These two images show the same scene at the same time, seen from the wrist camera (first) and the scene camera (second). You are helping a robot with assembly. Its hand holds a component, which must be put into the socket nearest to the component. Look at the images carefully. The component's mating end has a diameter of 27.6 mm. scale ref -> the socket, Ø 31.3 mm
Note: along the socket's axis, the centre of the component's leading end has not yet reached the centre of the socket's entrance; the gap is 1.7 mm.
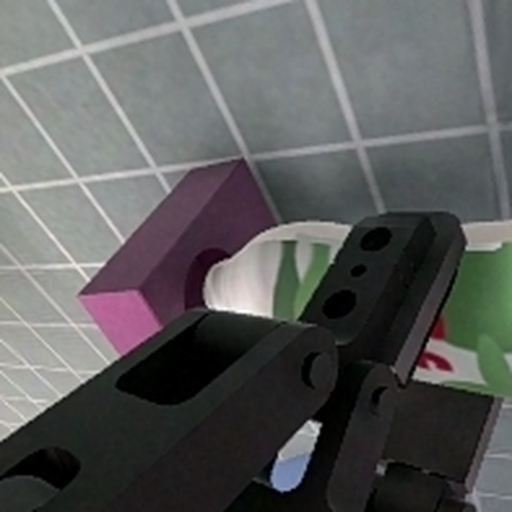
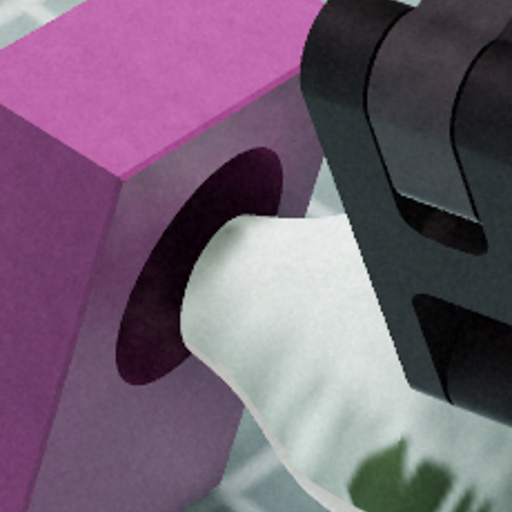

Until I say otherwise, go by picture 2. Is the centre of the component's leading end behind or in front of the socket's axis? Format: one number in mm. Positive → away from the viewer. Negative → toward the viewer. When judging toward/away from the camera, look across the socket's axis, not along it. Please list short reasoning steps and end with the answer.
Picture 2: leading end at [217, 282], socket at [200, 267]
Picture 1: leading end at [222, 289], socket at [218, 299]
Let g be the gap along the axis, d the offset away from picture 2's camera, and s the offset downward in picture 2
s ≈ 0.4 mm
In picture 2 it looks 2.6 mm out along the axis: 0.94 g + 0.35 d = 2.6
In picture 1 it looks -2.9 mm across the axis (down is positive): -1.0 d - 0.03 s = -2.9
Solving: g = 1.7 mm, d = 2.9 mm
So: +2.9
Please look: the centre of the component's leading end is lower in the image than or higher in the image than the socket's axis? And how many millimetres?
0.4 mm lower
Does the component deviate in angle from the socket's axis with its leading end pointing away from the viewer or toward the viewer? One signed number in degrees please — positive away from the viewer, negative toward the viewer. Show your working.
If it were straight, the component would be seen about 70° from end-on
It's seen about 64° from end-on
Its tail end leans 70 - 64 = 6° toward the viewer, so its leading end points away from the viewer
So: +6
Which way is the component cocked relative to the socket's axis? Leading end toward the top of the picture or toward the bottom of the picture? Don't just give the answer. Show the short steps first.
Leading end at [217, 282]
20 mm back along its center line: [364, 344]
If it were straight, that would be at [358, 370]
The difference has a component of 24.7 px toward the top of the picture
At about 8.87 px/mm, that's 24.7 / 8.87 = 2.8 mm
Its tail end leans asin(2.8 / 20) = 8° that way, so its leading end points toward the bottom of the picture
So: down
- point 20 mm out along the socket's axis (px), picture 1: [274, 295]
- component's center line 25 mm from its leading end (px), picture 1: [287, 293]
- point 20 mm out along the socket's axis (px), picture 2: [341, 355]
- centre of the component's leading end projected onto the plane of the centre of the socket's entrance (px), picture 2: [205, 274]
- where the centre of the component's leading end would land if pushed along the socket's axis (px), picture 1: [218, 289]
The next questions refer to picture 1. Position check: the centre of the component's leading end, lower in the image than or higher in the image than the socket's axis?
higher
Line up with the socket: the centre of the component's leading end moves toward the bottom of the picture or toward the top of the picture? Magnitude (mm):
2.9 mm down
